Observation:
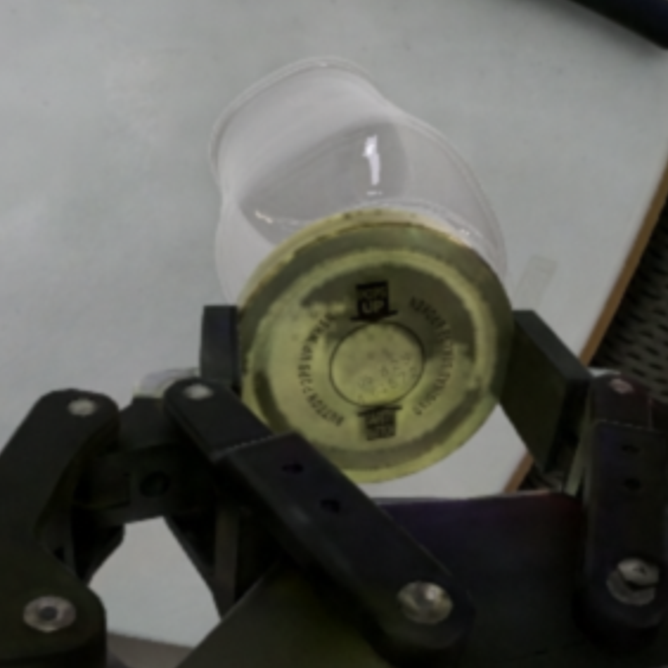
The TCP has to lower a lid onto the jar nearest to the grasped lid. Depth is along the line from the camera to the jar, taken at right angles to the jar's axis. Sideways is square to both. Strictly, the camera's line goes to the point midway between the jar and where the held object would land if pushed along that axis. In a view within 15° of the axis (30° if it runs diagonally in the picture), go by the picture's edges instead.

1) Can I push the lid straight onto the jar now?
Not yet. Swing the lid's tail end 4° farther from the camera, pivoting on its leading end. Move the lid 8.6 mm right and 6.0 mm farther from the camera. Then push it straight on.
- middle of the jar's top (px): (403, 335)
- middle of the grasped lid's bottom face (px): (368, 344)
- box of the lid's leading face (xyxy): [226, 207, 501, 460]
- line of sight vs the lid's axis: 29°
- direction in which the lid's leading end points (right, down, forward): [0.03, -0.27, 0.96]
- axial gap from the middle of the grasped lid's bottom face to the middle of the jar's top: 6.3 mm
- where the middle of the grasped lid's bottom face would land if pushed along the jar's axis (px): (362, 331)
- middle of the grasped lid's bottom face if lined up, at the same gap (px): (410, 348)
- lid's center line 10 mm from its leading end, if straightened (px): (377, 367)
